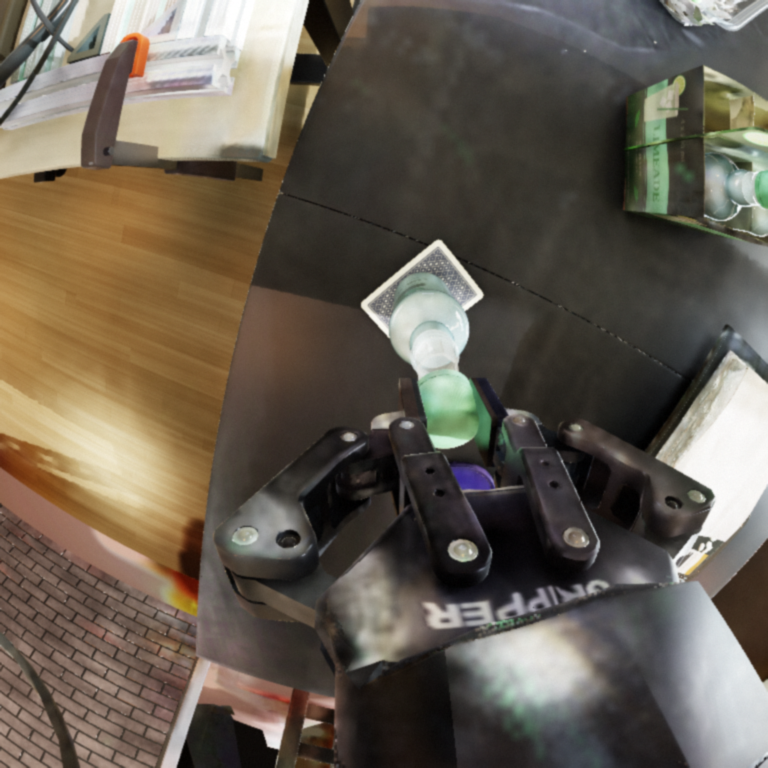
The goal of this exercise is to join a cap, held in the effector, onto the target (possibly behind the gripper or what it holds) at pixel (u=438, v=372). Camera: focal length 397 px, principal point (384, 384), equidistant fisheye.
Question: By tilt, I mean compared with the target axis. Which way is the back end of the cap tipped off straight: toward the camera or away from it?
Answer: The back end is tipped away from the camera.

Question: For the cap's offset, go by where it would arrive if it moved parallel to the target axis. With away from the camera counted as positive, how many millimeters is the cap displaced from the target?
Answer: 2 mm
